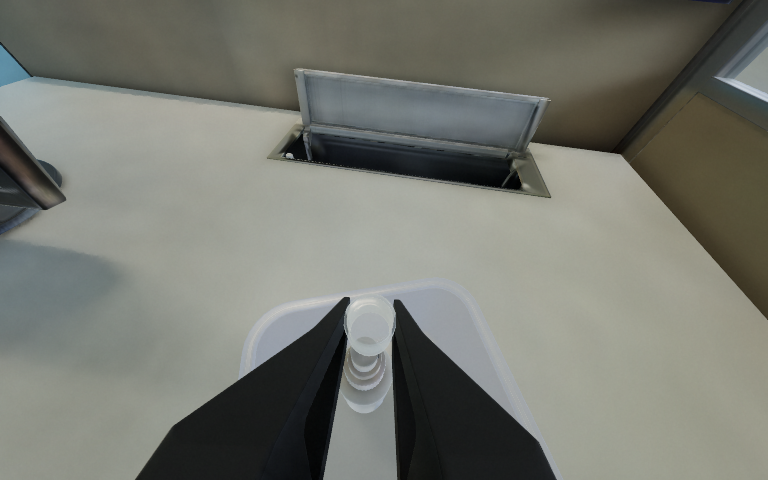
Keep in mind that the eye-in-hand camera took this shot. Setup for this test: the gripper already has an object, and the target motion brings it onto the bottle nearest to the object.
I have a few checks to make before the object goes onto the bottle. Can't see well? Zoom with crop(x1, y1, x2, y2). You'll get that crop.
crop(300, 270, 420, 390)
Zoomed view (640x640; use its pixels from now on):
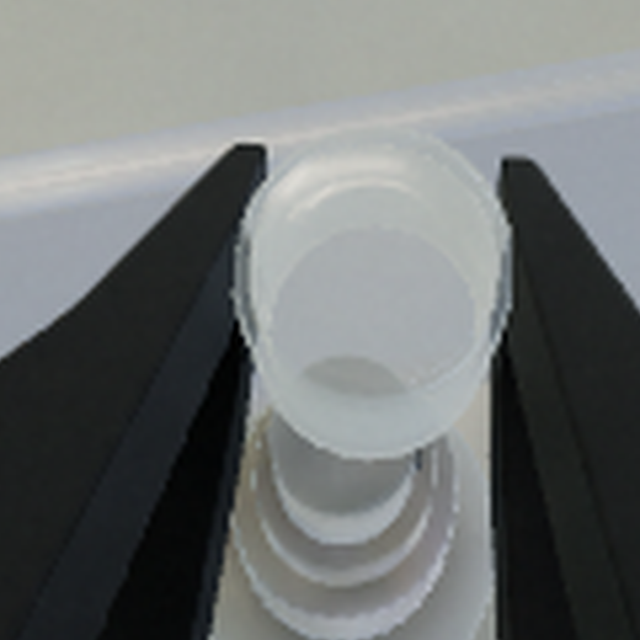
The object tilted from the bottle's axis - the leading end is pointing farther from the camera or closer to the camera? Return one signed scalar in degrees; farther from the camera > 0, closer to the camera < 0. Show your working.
If it were straight, the object would be seen about 18° from end-on
It's seen about 11° from end-on
Its back end leans 18 - 11 = 7° closer to the camera, so its leading end points farther from the camera
Answer: 7
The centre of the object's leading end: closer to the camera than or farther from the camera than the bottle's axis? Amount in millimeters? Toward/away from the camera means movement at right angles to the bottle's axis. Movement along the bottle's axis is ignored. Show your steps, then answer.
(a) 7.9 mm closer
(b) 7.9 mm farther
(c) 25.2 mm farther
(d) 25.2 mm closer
Leading end at x=373, y=331, bottle at x=344, y=429
Gap along the axis ≈ 2.2 mm
Pushed straight on, it lands at x=373, y=339
Its miss has a component of 89.2 px farther from the camera
Scale that way ≈ 11.36 px/mm
Offset = 89.2 / 11.36 = 7.9 mm
Answer: b
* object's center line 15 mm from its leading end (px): x=374, y=293
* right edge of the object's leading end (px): x=489, y=330
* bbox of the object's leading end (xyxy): [256, 215, 489, 460]
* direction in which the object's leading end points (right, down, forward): [-0.05, 0.54, 0.84]
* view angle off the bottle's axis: 14°
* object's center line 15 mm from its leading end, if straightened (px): x=376, y=272
